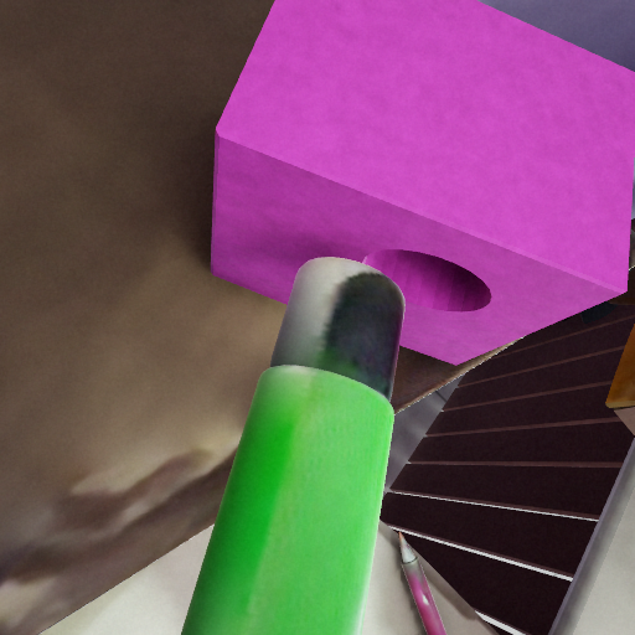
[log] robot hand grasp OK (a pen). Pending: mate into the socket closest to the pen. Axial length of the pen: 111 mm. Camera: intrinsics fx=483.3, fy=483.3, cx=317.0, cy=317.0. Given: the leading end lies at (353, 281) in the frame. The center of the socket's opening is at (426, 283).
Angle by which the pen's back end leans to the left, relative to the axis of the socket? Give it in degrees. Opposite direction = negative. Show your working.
Leading end at (353, 281)
30 mm back along its center line: (313, 459)
If it were straight, that would be at (301, 461)
The difference has a component of 12.8 px to the right
At about 7.1 px/mm, that's 12.8 / 7.1 = 1.8 mm
Its back end leans asin(1.8 / 30) = 3° that way, so its leading end points to the left
So: -3
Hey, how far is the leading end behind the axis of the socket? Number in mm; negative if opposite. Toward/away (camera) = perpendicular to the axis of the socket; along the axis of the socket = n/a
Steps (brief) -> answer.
Leading end at (353, 281), socket at (426, 283)
Gap along the axis ≈ 6.8 mm
Pushed straight in, it lands at (363, 247)
Its miss has a component of 20.5 px toward the viewer
Scale that way ≈ 2.77 px/mm
Offset = 20.5 / 2.77 = 7.4 mm
So: -7.4
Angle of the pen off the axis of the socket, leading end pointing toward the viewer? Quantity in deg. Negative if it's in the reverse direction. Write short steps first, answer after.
If it were straight, the pen would be seen about 64° from end-on
It's seen about 56° from end-on
Its back end leans 64 - 56 = 8° toward the viewer, so its leading end points away from the viewer
So: -8
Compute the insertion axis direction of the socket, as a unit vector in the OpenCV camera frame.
[0.27, -0.89, 0.35]
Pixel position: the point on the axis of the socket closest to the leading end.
(418, 316)
